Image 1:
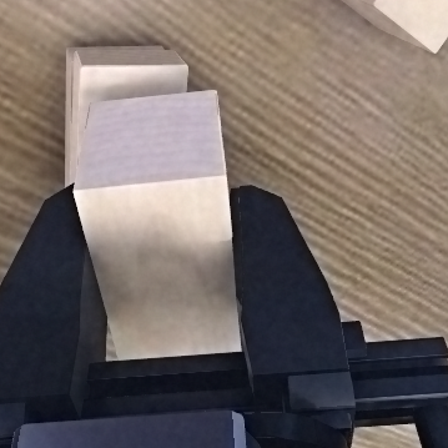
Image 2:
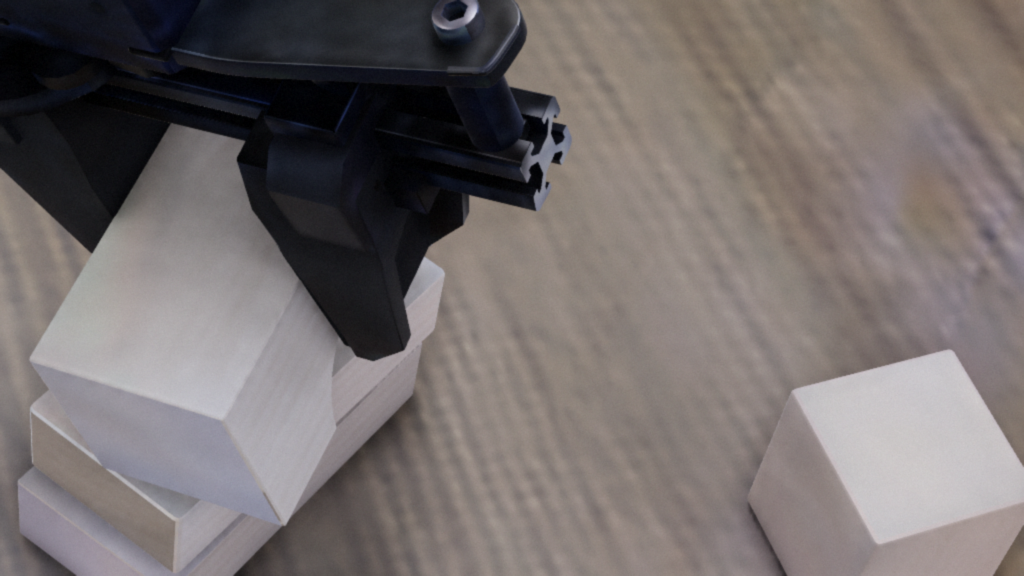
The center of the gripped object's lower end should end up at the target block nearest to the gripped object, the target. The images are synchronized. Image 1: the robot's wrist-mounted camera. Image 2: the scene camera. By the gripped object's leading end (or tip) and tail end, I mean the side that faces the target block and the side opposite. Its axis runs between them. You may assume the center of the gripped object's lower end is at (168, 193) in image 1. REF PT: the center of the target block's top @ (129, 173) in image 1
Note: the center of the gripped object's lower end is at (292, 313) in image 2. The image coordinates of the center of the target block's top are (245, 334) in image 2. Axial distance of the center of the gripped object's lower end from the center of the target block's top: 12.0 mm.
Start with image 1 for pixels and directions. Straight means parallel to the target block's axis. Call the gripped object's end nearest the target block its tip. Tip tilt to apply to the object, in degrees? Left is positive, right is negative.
+18°

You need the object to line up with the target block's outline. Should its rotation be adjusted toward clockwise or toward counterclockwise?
It should be adjusted toward clockwise.

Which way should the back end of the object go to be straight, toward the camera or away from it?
Toward the camera, by 9°.

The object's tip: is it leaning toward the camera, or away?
toward

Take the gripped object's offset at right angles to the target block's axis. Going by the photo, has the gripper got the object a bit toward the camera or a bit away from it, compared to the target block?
A bit away from the camera, 3.1 mm.

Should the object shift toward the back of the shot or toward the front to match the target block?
Toward the front
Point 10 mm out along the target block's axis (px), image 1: (137, 191)
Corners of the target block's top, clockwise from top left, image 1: (78, 65), (190, 64), (173, 266), (71, 277)
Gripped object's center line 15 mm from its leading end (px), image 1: (168, 239)
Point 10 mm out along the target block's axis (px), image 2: (249, 293)
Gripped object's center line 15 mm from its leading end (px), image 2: (262, 255)
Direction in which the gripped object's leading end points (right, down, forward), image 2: [0.19, 0.54, 0.82]
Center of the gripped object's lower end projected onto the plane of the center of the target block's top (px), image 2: (287, 363)
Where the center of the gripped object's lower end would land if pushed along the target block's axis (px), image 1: (158, 170)
